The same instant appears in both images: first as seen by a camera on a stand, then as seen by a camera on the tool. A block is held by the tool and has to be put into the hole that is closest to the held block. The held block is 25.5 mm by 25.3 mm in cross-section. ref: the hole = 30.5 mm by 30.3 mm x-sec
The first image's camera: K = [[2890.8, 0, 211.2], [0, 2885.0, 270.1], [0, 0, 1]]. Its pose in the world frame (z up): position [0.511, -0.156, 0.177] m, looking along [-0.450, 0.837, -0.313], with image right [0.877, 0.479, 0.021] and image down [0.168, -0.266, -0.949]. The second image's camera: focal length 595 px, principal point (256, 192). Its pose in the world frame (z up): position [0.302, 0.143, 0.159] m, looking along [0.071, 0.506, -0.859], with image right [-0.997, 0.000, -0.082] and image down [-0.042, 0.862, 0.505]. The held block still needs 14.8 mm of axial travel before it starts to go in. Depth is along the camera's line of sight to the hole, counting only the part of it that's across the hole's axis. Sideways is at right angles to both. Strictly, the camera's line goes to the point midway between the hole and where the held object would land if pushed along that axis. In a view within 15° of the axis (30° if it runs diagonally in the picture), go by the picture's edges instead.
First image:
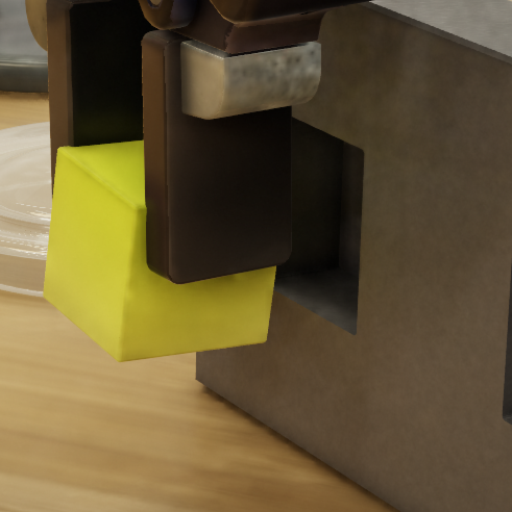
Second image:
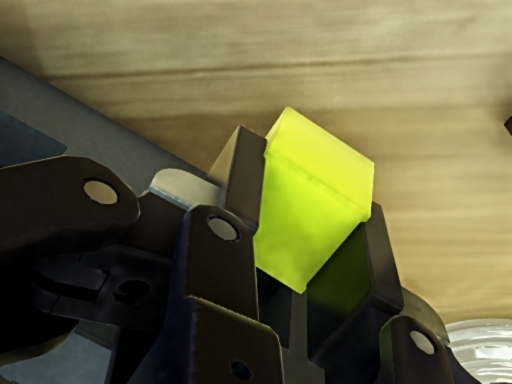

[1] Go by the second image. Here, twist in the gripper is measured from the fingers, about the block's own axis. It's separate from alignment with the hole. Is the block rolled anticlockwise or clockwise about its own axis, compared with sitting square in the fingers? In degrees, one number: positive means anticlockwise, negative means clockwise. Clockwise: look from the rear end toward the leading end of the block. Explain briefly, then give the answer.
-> Across its leading end, its midline runs from (220, 208) to (308, 263)
Square in the fingers, that would run from (219, 211) to (308, 259)
So it's rolled about 7° clockwise
So: -7

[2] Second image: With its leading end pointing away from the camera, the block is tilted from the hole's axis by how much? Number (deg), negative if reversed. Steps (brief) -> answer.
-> If it were straight, the block would be seen about 59° from end-on
It's seen about 57° from end-on
Its rear end leans 59 - 57 = 2° nearer to the camera, so its leading end points further from the camera
So: 2

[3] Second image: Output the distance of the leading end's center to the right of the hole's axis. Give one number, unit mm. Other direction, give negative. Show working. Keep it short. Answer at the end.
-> Leading end at (264, 235), hole at (241, 280)
Gap along the axis ≈ 14.8 mm
Pushed straight in, it lands at (234, 275)
Its miss has a component of 8.7 px to the left
Scale that way ≈ 3.93 px/mm
Offset = 8.7 / 3.93 = 2.2 mm
So: -2.2

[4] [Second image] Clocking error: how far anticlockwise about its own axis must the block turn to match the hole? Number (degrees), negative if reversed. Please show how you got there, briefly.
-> Across its leading end, its midline runs from (220, 208) to (308, 263)
Matched to the hole, that would run from (219, 211) to (308, 259)
So it's rolled about 6° clockwise
So: 6

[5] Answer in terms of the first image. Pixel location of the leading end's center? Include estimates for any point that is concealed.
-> (235, 236)

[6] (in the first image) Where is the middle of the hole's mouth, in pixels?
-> (308, 218)

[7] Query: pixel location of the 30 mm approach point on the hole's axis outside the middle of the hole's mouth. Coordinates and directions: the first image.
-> (144, 243)

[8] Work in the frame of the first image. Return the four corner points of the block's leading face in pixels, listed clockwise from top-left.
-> (204, 132), (288, 191), (267, 343), (187, 279)

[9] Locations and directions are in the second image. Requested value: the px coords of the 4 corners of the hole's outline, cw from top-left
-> (200, 219), (293, 271), (288, 349), (177, 292)

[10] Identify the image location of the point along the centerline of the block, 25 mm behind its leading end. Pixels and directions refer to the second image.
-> (322, 161)

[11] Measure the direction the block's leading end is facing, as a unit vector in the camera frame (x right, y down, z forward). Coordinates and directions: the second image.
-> [-0.51, 0.70, 0.51]

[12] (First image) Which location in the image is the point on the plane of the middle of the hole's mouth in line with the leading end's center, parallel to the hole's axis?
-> (316, 224)

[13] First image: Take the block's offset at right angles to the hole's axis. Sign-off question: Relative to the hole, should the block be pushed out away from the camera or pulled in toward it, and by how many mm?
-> Out away from the camera, 1.9 mm

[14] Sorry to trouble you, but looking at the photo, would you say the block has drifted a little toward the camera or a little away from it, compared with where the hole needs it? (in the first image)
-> toward

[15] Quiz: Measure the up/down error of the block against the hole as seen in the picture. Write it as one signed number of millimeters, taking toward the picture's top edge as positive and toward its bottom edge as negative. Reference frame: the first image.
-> -1.2 mm

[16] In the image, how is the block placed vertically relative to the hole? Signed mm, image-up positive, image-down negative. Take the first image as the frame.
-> -1.2 mm
